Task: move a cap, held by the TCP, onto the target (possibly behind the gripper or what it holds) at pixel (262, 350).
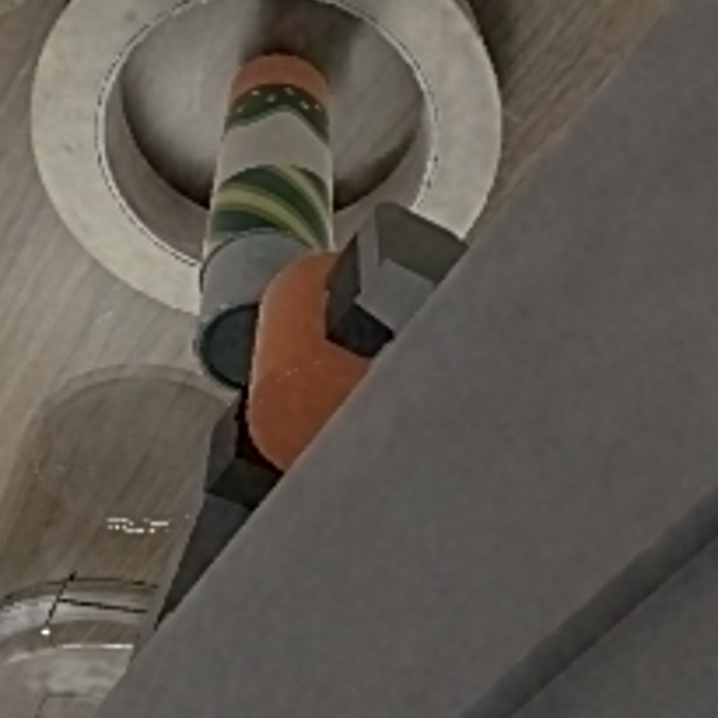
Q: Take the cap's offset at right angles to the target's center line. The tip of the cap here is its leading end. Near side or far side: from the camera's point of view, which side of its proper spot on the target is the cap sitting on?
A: Near side
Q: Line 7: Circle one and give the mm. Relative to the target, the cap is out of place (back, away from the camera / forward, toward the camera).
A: Forward, toward the camera, 14 mm
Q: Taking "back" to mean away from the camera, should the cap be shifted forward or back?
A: back
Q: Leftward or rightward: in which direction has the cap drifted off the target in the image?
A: Rightward
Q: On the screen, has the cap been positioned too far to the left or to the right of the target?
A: It has been positioned too far to the right.
